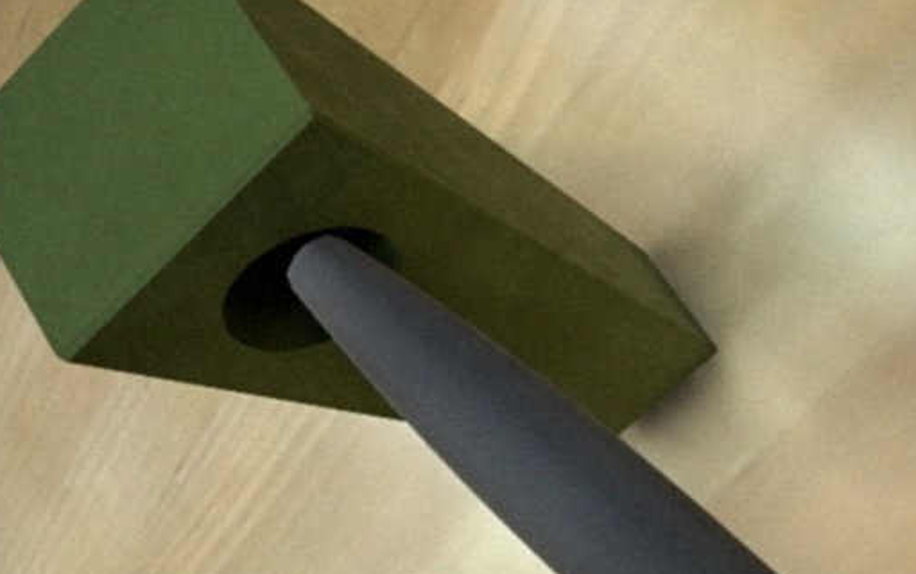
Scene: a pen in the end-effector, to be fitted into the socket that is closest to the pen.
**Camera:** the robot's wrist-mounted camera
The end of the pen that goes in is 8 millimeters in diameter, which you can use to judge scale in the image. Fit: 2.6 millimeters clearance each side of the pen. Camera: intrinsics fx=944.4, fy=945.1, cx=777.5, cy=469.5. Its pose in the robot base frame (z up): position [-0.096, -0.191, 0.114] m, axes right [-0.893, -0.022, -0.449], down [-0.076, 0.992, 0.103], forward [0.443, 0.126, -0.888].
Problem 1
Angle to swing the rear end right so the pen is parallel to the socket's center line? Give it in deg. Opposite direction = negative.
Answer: -16
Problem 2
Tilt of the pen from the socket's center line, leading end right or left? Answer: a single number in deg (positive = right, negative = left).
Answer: -16
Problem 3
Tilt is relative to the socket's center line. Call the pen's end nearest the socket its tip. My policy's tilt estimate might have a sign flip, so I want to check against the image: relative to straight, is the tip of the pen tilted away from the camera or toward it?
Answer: The tip is tilted toward the camera.
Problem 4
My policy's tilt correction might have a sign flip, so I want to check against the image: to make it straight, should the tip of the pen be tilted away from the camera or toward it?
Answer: The tip should be tilted away from the camera.
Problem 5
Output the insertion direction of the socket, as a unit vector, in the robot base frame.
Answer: [0.67, -0.74, 0.00]
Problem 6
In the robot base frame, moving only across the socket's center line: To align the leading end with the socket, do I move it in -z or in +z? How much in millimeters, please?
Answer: 5.3 mm -z
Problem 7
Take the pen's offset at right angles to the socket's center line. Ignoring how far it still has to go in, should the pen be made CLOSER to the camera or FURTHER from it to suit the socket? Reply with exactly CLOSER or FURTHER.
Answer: FURTHER
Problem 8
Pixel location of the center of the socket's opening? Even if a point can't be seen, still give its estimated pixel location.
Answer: [316, 291]
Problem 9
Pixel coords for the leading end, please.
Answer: [307, 255]
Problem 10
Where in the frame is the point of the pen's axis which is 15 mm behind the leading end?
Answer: [483, 408]
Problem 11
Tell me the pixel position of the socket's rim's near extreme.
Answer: [283, 241]
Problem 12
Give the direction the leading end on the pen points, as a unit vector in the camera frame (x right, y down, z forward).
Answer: [-0.74, -0.66, -0.08]
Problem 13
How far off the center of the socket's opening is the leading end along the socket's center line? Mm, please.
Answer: 2.7 mm
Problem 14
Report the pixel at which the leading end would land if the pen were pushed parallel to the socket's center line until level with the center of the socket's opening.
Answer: [288, 225]
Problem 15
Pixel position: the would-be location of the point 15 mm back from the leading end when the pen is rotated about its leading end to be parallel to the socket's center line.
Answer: [424, 433]
